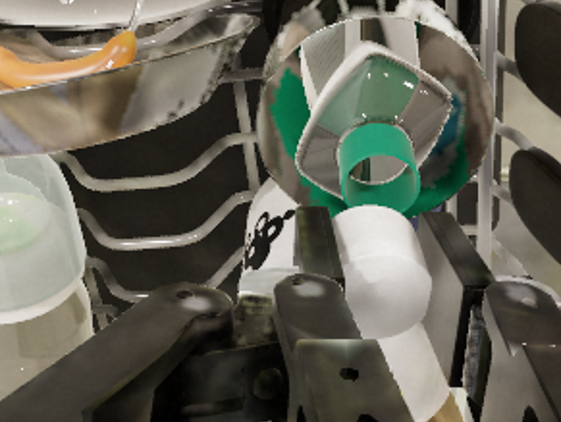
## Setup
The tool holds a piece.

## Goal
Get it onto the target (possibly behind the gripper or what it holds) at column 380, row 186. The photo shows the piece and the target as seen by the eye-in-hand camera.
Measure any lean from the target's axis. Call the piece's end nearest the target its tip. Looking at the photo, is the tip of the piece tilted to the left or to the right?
To the left.
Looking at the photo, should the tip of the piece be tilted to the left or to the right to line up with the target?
To the right.
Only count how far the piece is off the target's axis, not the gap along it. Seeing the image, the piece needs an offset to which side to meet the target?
The right
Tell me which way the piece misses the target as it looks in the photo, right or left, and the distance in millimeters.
Left, 5 millimeters
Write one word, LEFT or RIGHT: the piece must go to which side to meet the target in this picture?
RIGHT
